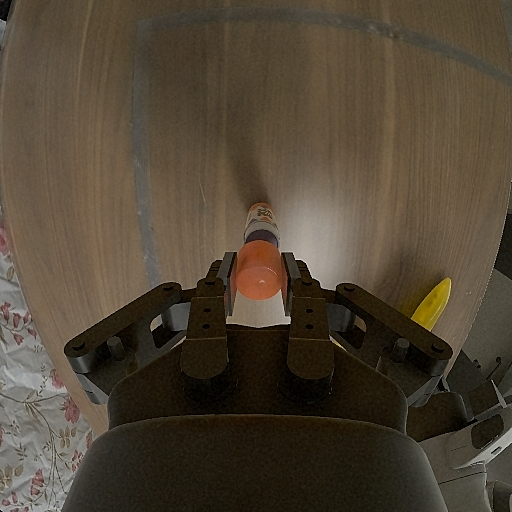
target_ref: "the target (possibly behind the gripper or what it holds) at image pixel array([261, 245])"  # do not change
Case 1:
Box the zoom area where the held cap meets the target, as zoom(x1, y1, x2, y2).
zoom(210, 200, 310, 300)
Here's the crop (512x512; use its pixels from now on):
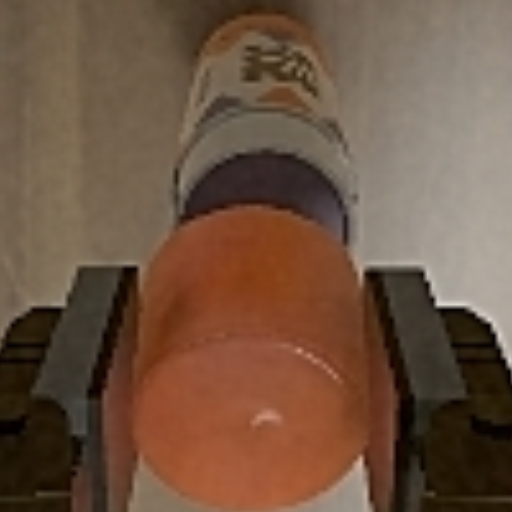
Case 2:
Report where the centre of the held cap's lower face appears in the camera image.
x=252, y=301
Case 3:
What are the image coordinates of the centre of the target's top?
x=264, y=233
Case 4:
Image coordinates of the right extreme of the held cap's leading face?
x=362, y=301
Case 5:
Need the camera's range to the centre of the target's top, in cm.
18.2 cm
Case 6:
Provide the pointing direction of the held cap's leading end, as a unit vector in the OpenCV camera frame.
[0.02, -0.55, 0.83]
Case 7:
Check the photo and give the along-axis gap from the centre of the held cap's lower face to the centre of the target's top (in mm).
17 mm
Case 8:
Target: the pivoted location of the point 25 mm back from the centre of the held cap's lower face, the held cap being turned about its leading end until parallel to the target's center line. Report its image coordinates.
x=250, y=389
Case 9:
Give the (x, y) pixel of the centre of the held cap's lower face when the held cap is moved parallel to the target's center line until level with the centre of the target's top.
x=252, y=255
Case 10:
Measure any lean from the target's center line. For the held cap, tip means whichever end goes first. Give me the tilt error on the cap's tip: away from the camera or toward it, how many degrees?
Toward the camera, 12°
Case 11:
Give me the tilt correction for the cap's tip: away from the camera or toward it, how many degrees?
Away from the camera, 12°
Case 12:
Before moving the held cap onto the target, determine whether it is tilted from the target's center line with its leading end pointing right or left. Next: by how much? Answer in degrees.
0 deg
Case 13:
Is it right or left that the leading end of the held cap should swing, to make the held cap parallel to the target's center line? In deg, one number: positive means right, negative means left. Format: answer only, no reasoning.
0
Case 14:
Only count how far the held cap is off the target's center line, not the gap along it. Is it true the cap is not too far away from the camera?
No
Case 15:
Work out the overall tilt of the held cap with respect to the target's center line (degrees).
12 deg
